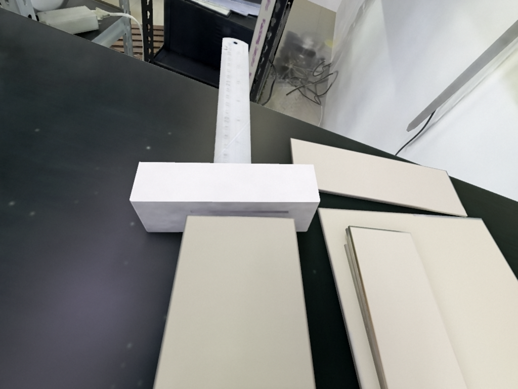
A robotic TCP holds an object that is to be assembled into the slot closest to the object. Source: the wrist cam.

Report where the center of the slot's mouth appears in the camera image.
(240, 211)
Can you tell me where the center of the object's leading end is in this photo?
(241, 217)
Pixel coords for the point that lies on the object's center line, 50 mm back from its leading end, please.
(237, 327)
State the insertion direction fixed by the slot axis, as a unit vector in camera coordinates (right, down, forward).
[-0.04, -0.83, 0.56]
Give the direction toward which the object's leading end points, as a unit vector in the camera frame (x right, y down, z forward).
[-0.02, -0.74, 0.67]
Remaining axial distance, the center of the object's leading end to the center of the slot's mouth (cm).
1.0 cm
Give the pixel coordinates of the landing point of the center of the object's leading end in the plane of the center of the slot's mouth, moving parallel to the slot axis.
(241, 199)
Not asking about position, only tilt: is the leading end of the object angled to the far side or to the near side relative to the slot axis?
far side
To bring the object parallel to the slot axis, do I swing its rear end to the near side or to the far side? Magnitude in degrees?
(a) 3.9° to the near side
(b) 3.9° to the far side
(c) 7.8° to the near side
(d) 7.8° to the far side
d
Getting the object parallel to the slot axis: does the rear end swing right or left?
right
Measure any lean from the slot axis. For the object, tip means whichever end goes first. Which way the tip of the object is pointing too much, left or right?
It points too much to the right.
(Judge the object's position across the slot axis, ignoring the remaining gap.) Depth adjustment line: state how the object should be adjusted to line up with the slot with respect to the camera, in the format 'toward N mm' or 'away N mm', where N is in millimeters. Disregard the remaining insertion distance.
away 12 mm
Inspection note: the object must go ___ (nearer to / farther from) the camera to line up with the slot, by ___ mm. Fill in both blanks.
Farther from, 12 mm
